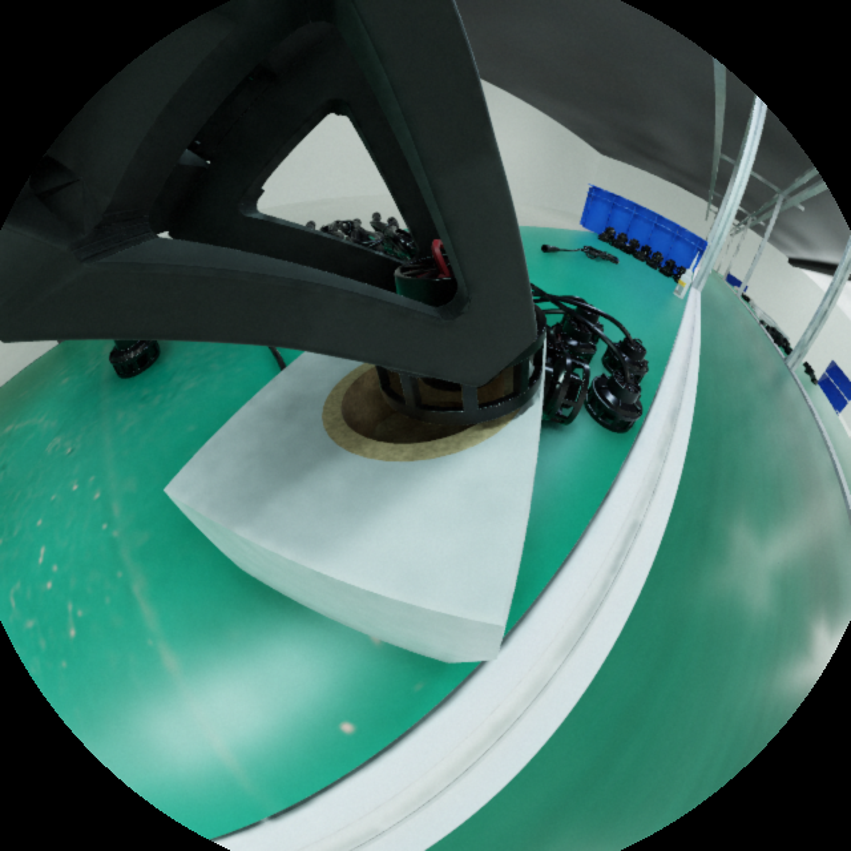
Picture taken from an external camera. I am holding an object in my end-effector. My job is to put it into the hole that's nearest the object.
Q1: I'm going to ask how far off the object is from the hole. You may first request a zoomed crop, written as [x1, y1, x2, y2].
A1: [270, 80, 730, 540]
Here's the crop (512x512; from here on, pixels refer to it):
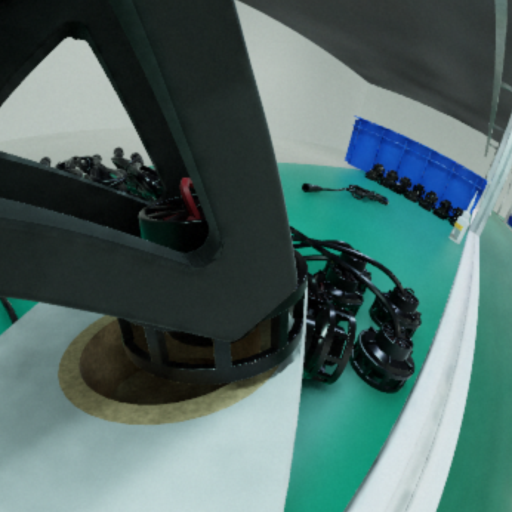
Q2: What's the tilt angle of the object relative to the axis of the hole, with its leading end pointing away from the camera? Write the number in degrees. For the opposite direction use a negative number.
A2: +3
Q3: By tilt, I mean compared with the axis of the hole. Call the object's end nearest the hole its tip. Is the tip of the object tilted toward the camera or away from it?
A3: away
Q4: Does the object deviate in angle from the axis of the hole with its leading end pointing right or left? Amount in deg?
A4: 0°
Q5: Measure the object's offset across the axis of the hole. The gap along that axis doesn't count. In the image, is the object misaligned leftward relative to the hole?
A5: No
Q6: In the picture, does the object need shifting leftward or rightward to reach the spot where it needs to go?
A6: It needs shifting leftward.
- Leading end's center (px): [212, 324]
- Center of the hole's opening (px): [168, 342]
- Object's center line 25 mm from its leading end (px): [198, 209]
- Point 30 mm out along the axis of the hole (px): [141, 206]
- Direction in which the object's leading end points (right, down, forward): [0.15, 0.74, 0.66]
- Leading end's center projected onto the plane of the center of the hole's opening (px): [213, 336]
